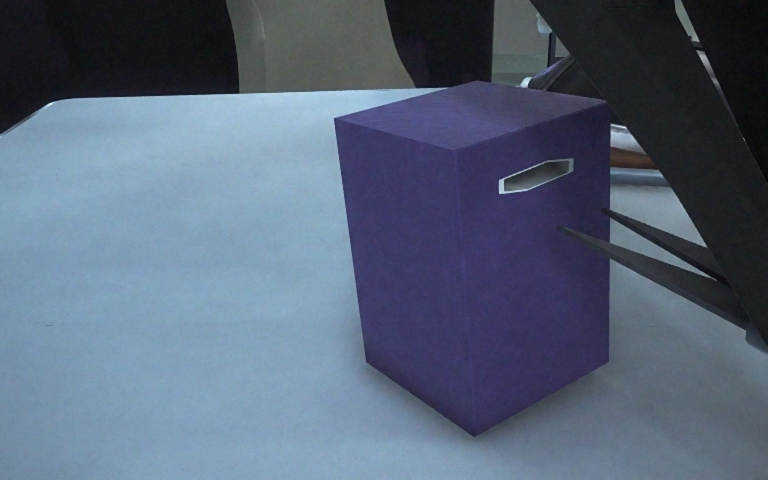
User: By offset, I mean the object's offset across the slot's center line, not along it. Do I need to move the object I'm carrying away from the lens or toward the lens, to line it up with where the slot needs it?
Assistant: I need to move it toward the lens.
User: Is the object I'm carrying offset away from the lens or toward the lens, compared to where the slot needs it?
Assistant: It's offset away from the lens.
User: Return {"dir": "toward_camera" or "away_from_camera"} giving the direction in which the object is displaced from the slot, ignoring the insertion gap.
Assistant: {"dir": "away_from_camera"}
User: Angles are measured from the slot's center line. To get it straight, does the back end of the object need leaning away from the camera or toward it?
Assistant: Toward the camera
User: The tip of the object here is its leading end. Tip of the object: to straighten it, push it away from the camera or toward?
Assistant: Away
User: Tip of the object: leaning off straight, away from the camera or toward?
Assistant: Toward
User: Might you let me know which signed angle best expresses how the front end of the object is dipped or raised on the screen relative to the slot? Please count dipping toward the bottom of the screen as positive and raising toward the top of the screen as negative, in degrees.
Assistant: -6°
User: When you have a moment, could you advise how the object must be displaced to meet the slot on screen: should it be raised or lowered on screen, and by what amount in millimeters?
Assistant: Raised, 6 mm
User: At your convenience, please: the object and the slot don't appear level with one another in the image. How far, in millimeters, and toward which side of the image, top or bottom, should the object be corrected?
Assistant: Toward the top, 6 mm
